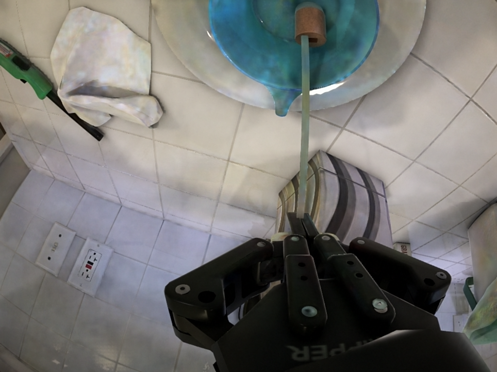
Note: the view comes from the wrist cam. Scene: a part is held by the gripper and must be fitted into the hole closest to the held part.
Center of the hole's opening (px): (310, 40)
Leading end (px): (304, 35)
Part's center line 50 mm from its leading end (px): (305, 109)
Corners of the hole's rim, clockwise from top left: (303, 37), (317, 38), (317, 42), (303, 42)
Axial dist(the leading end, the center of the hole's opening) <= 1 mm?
Yes
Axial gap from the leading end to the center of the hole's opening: 0.7 mm
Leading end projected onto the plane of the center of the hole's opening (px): (304, 35)
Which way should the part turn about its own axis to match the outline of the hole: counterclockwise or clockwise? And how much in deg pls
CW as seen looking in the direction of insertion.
Can't tell exactly from this view: somewhere between 39 degrees clockwise and 24 degrees counterclockwise. I'd look again from closer, or from another side.
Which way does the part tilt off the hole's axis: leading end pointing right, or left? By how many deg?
Left, 1 degree
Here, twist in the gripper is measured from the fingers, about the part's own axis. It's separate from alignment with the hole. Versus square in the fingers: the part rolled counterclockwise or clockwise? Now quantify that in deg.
Can't tell exactly from this view: somewhere between 4 degrees clockwise and 58 degrees counterclockwise. I'd look again from closer, or from another side.
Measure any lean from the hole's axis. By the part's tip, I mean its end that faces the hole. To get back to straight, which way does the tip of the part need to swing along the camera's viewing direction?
Away from the camera
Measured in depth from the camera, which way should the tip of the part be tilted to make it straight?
Away from the camera
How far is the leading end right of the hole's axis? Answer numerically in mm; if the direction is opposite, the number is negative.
-3.9
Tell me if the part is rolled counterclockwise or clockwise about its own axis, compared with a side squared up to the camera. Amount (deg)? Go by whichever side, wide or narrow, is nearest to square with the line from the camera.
Unclear from this view: somewhere between 35 degrees clockwise and 28 degrees counterclockwise. I'd look again from closer, or from another side.
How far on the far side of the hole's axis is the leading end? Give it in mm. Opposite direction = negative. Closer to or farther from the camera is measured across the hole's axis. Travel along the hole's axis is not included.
-6.6
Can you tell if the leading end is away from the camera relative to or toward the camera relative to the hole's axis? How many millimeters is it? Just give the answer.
Toward, 6.6 mm
